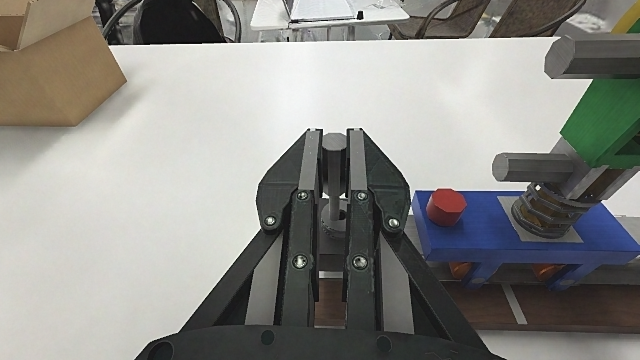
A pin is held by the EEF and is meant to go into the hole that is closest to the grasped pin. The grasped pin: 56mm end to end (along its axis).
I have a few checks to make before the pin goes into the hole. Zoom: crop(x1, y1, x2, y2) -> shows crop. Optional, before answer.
crop(280, 160, 380, 260)
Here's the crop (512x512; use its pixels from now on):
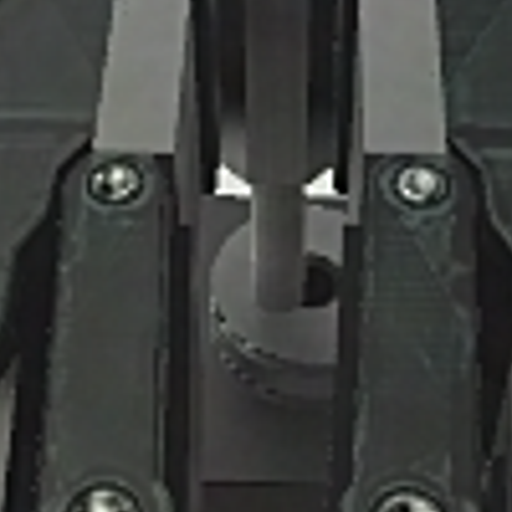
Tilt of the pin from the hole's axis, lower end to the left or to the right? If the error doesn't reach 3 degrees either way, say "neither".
neither
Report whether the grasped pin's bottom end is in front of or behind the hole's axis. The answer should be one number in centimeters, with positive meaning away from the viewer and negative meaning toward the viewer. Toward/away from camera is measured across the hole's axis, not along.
-0.55
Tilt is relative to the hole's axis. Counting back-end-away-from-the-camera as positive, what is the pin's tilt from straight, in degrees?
2 degrees
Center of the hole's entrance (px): (308, 280)
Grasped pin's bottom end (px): (277, 298)
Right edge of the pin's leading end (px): (303, 299)
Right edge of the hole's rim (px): (339, 282)
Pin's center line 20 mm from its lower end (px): (278, 179)
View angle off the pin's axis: 39 degrees
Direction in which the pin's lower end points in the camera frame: [0.03, 0.73, 0.68]
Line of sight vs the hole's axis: 37 degrees
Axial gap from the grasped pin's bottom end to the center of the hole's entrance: 0.35 cm
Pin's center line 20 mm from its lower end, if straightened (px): (280, 185)
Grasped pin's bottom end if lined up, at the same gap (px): (309, 262)
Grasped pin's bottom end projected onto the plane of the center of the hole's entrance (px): (277, 316)
